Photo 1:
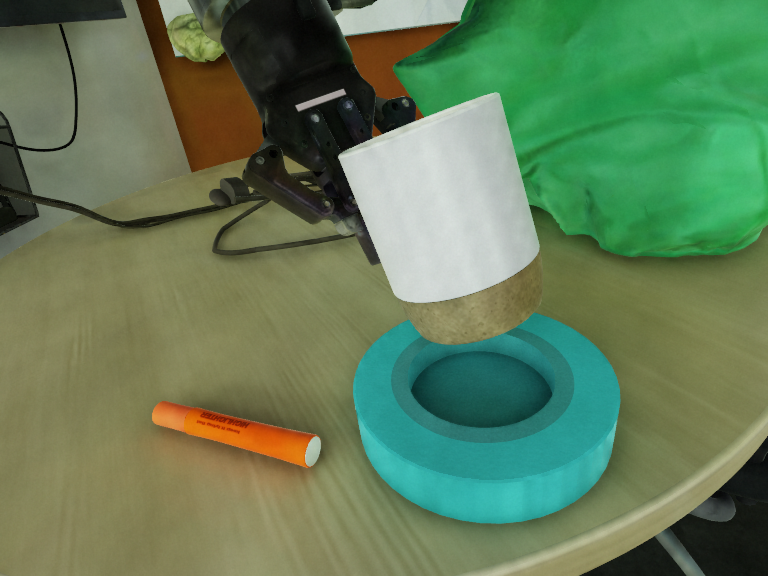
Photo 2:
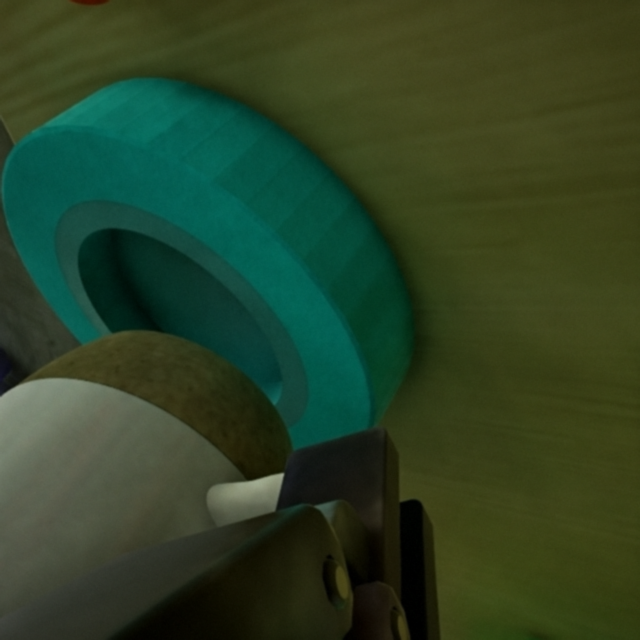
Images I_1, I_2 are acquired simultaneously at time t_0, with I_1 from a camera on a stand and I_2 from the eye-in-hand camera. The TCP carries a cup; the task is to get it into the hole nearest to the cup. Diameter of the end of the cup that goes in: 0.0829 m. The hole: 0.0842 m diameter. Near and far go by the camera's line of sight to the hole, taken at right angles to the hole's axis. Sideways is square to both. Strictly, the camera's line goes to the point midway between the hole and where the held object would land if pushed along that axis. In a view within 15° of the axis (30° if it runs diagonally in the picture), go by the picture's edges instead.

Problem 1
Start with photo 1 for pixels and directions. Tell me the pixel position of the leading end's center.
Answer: (478, 312)
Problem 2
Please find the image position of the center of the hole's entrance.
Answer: (479, 373)
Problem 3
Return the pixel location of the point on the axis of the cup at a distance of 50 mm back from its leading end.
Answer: (453, 235)
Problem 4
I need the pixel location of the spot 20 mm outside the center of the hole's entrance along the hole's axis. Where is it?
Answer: (478, 345)
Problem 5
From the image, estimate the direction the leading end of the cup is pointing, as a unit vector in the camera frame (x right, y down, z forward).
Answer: [0.35, 0.88, 0.32]
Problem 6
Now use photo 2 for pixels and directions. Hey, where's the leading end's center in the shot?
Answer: (182, 428)
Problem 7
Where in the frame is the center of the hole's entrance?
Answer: (176, 331)
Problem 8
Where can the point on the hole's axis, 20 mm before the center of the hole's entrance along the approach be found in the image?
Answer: (138, 372)
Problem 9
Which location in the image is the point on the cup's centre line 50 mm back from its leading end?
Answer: (84, 566)
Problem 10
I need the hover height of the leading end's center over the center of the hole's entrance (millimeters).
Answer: 27.6 mm
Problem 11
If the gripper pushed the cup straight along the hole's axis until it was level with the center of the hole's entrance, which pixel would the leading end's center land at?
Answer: (232, 365)
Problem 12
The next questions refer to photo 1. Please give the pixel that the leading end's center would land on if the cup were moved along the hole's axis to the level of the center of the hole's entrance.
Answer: (479, 348)
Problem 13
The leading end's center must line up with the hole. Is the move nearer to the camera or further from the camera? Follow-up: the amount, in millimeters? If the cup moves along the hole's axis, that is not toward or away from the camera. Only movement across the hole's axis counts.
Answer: Nearer, 23.1 mm
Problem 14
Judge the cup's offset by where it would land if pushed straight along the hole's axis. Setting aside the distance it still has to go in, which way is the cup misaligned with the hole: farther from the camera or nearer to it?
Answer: Farther
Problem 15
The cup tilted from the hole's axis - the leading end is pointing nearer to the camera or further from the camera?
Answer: Nearer
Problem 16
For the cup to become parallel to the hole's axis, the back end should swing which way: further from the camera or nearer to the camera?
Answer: Nearer
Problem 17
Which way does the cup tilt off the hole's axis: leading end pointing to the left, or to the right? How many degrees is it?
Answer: Right, 16°
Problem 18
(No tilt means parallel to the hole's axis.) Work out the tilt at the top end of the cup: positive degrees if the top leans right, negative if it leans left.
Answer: -16°
